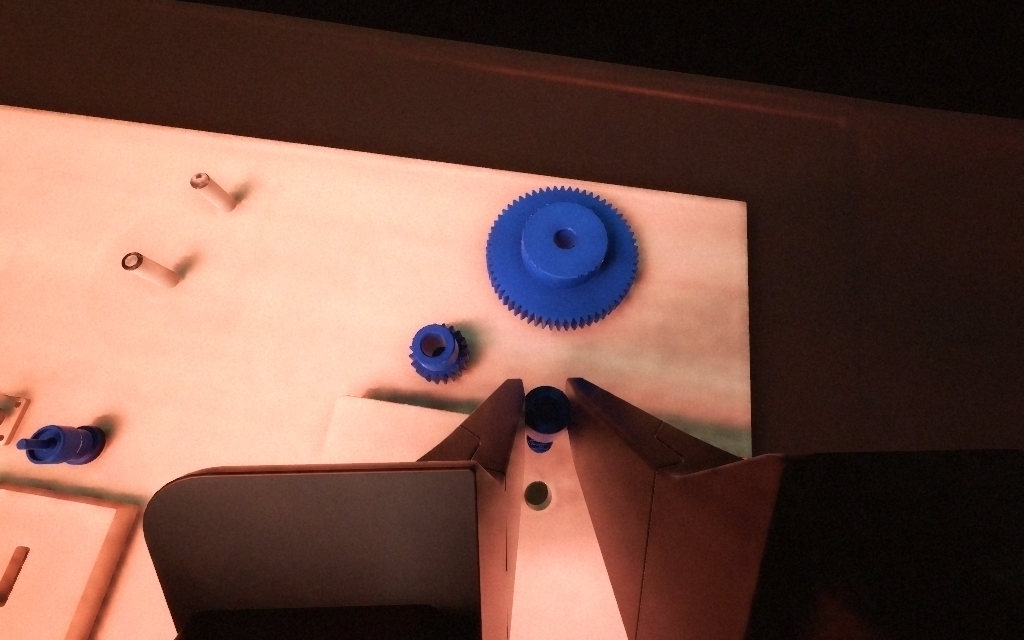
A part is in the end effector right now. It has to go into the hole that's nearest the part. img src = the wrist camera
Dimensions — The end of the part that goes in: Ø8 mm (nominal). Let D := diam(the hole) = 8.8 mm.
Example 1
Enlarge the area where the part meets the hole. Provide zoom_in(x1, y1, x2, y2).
zoom_in(430, 340, 670, 580)
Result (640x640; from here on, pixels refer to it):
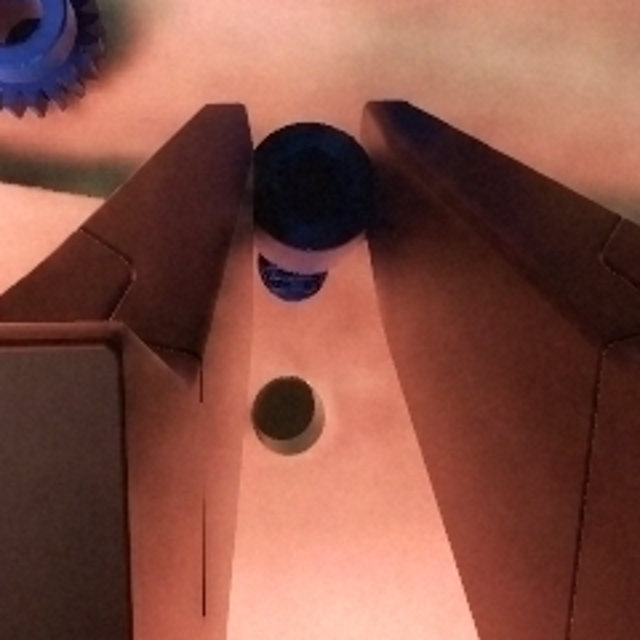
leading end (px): (292, 265)
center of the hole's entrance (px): (288, 415)
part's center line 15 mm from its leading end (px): (301, 225)
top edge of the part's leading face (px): (291, 230)
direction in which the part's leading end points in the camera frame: [-0.01, 0.52, 0.85]
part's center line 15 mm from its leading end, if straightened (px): (302, 261)
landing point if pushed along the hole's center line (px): (283, 269)
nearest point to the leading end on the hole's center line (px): (298, 431)

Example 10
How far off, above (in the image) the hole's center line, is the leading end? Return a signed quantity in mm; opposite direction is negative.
+17.3

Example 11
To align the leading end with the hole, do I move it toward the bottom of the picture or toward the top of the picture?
down

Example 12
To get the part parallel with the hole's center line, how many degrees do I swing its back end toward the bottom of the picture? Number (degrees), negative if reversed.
+14

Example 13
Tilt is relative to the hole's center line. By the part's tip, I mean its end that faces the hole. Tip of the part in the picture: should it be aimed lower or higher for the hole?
higher
